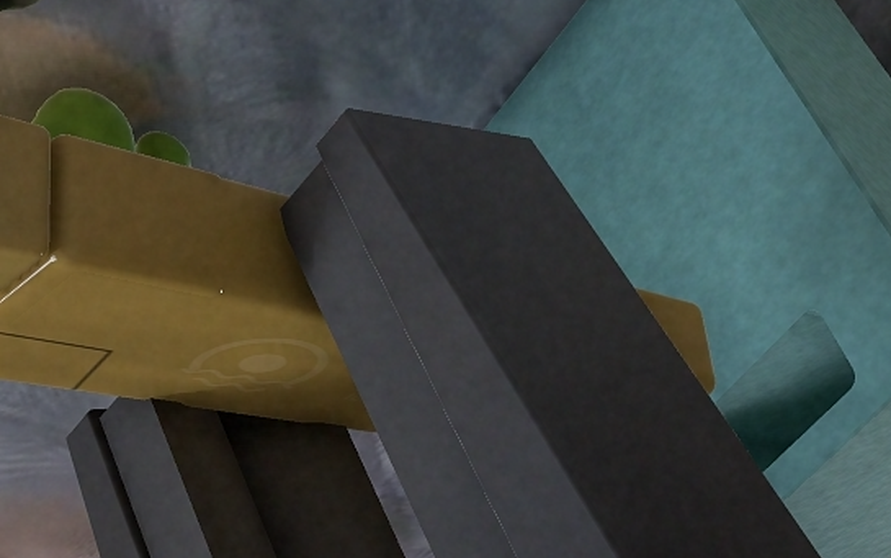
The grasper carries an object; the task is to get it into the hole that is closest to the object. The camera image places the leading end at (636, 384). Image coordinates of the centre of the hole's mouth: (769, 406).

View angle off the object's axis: 44 degrees
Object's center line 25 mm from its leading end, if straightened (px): (462, 352)
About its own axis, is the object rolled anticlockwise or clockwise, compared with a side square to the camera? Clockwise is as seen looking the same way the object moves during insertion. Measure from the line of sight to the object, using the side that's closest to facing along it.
Anticlockwise
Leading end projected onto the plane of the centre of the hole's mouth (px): (770, 409)
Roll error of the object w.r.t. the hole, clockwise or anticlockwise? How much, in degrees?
18 degrees clockwise
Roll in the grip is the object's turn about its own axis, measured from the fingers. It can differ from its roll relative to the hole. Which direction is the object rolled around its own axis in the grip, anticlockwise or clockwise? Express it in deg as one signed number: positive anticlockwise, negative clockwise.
-15
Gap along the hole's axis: 2.3 cm
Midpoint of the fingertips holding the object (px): (305, 311)
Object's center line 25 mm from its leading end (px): (467, 351)
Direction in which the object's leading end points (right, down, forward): [0.69, 0.22, 0.69]
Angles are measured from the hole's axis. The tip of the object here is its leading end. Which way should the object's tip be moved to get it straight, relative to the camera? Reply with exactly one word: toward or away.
toward
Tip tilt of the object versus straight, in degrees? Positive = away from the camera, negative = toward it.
+2°
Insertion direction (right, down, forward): [0.71, 0.21, 0.67]
